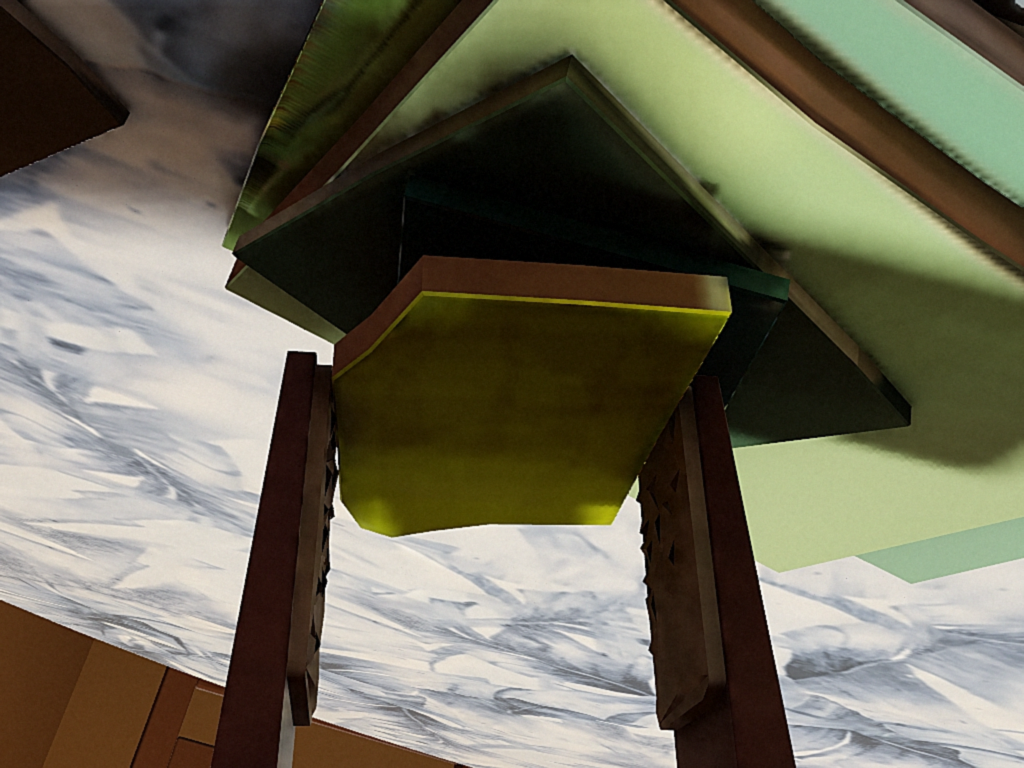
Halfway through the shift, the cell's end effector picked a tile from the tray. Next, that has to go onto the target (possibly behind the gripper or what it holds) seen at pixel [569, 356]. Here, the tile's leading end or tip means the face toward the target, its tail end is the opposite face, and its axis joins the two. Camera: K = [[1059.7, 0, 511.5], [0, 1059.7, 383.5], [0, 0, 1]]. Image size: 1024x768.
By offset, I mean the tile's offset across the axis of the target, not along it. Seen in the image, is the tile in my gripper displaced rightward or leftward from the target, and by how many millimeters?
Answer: Leftward, 8.1 mm

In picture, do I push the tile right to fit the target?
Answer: Yes

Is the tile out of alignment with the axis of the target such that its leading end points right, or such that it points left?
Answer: Left

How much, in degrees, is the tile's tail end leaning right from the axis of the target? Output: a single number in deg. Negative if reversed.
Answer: +13

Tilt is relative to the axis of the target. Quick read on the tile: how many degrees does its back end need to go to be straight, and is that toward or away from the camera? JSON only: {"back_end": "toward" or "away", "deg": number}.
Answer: {"back_end": "away", "deg": 3}

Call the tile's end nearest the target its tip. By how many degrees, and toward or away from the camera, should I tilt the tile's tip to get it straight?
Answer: 3 degrees, toward the camera.

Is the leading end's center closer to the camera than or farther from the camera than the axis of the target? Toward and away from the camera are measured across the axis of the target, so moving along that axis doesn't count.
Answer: Closer

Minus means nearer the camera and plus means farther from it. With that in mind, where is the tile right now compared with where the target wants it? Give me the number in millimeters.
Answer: -1.9 mm
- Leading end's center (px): (496, 413)
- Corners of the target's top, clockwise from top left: (398, 195), (815, 303), (690, 471), (390, 394)
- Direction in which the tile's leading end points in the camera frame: [-0.02, -0.87, 0.50]
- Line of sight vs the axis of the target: 61 degrees

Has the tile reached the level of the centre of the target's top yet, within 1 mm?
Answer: No
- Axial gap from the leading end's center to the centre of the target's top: 12.3 mm
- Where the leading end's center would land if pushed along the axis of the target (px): (515, 336)
